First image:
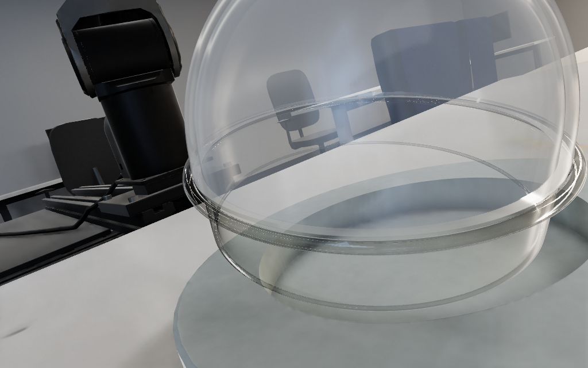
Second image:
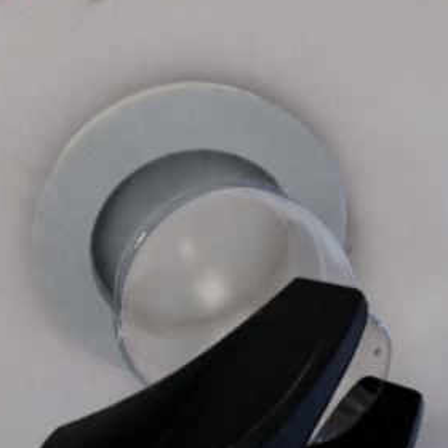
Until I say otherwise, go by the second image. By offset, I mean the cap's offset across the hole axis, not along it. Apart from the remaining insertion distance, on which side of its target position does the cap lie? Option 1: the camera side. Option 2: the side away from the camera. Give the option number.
2
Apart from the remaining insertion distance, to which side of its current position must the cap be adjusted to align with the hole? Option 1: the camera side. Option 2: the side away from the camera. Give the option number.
1
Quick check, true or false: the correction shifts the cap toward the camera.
True
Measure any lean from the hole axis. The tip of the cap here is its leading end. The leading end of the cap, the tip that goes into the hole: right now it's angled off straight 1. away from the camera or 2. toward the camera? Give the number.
1
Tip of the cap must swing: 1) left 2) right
2
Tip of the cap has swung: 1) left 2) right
1
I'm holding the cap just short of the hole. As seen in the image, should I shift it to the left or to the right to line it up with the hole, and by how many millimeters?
To the left, 2 mm
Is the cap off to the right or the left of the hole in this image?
The right
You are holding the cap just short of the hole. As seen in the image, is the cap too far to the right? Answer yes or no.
Yes
